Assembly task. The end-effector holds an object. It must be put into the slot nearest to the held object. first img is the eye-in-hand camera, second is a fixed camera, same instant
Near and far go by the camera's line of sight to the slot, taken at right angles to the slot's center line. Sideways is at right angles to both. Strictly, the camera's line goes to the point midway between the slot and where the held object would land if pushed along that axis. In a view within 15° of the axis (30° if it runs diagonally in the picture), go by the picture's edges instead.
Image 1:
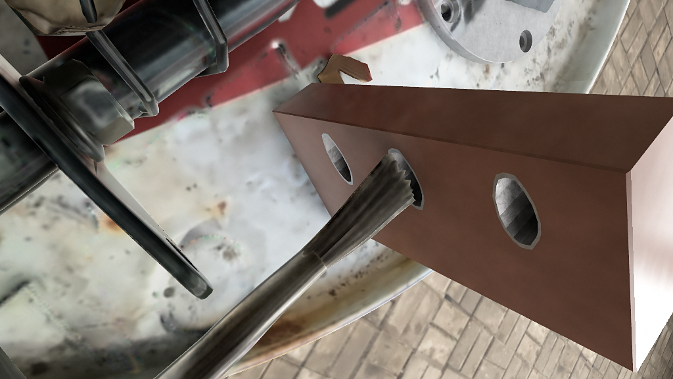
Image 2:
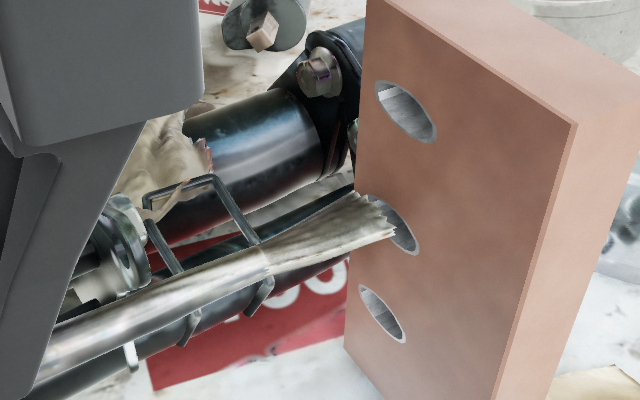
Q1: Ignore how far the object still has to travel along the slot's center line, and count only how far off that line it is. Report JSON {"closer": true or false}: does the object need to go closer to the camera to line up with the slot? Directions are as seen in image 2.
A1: {"closer": true}
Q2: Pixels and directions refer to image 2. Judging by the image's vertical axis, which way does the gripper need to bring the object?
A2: Down
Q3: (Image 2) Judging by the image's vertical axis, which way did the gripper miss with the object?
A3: Up
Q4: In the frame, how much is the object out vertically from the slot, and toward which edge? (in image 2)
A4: 4 mm, toward the top edge
